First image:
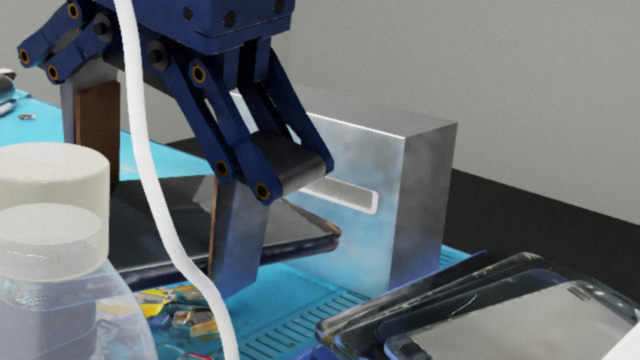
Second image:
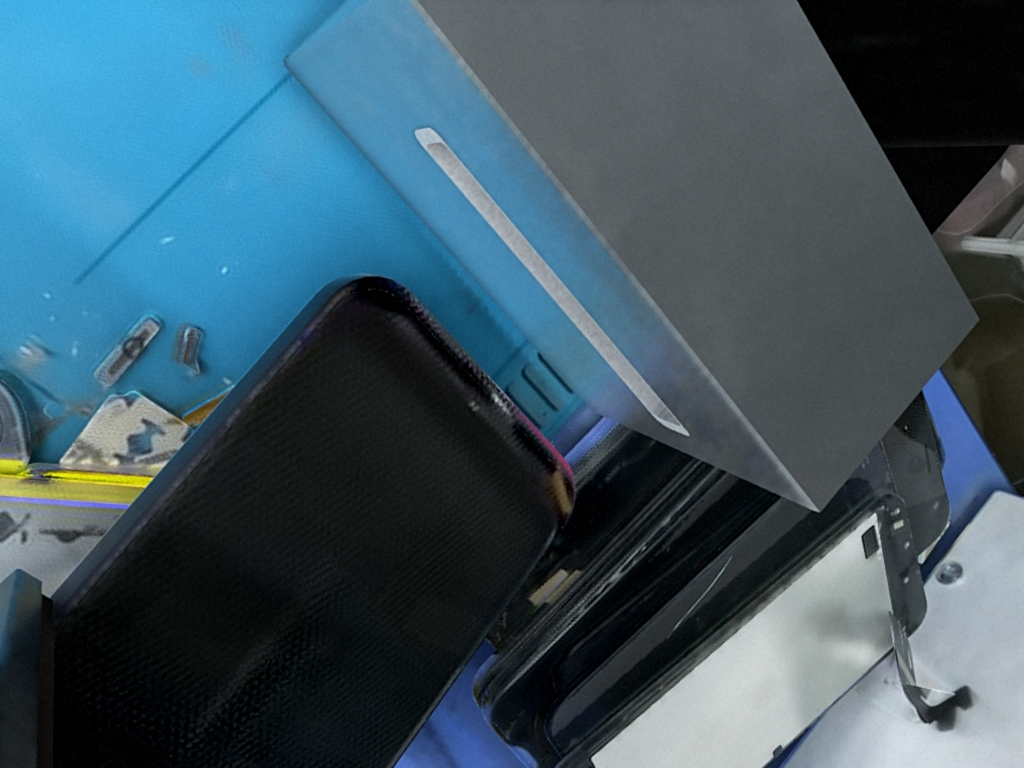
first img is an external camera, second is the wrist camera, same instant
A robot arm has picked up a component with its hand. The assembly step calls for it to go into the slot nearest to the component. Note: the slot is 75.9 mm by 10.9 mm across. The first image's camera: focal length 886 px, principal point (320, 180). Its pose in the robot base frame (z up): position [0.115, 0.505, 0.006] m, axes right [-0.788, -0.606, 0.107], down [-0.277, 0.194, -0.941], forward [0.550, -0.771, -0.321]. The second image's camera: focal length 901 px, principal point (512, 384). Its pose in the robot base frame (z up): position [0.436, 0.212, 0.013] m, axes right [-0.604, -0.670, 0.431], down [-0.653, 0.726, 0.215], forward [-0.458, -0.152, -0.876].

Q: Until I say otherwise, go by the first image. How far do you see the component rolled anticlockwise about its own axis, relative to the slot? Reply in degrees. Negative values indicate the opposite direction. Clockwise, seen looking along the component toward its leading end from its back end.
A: -8

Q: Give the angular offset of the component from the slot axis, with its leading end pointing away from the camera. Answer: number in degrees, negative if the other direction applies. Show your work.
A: If it were straight, the component would be seen about 42° from end-on
It's seen about 37° from end-on
Its back end leans 42 - 37 = 5° nearer to the camera, so its leading end points further from the camera
=> +5

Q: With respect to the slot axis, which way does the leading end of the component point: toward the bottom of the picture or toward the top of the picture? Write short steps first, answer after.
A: Leading end at (288, 209)
50 mm back along its center line: (220, 218)
If it were straight, that would be at (216, 234)
The difference has a component of 14.2 px toward the top of the picture
At about 2.28 px/mm, that's 14.2 / 2.28 = 6.2 mm
Its back end leans asin(6.2 / 50) = 7° that way, so its leading end points toward the bottom of the picture
=> down
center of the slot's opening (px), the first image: (309, 182)
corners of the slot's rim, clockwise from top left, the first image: (253, 155), (373, 191), (370, 213), (252, 174)
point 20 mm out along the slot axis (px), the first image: (284, 191)
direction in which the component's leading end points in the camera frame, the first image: [0.57, -0.05, 0.82]
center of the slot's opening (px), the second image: (561, 295)
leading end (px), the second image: (486, 379)
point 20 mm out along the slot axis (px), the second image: (491, 370)
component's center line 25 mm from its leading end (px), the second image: (408, 478)
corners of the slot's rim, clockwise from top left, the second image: (422, 144), (443, 141), (683, 427), (653, 415)
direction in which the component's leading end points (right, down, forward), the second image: [0.59, -0.76, 0.28]
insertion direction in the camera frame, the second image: [0.67, -0.73, 0.15]
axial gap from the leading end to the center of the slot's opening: 20.7 mm
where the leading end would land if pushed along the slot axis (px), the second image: (554, 305)
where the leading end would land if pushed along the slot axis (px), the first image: (315, 200)

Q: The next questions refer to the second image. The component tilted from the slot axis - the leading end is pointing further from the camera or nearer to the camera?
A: further
